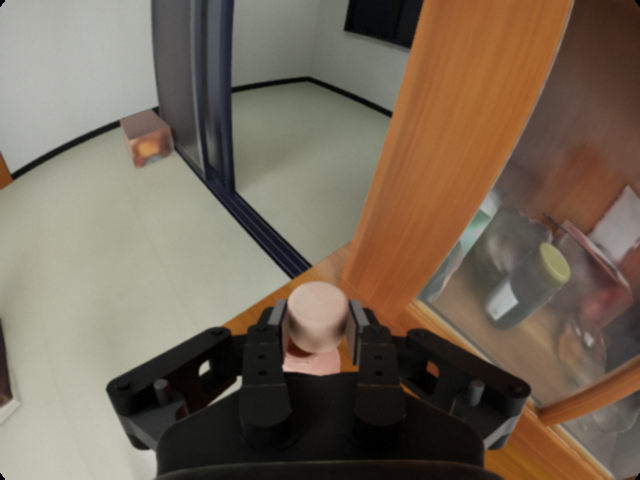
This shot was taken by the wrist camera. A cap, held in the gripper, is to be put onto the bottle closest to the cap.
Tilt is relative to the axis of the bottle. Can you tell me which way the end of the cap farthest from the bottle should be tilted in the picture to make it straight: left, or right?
Right
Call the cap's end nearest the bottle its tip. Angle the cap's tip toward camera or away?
away
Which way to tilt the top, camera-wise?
Toward the camera.
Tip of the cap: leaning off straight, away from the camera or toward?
Toward
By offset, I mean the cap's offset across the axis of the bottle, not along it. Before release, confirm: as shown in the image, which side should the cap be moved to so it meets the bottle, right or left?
Left
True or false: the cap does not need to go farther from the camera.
True
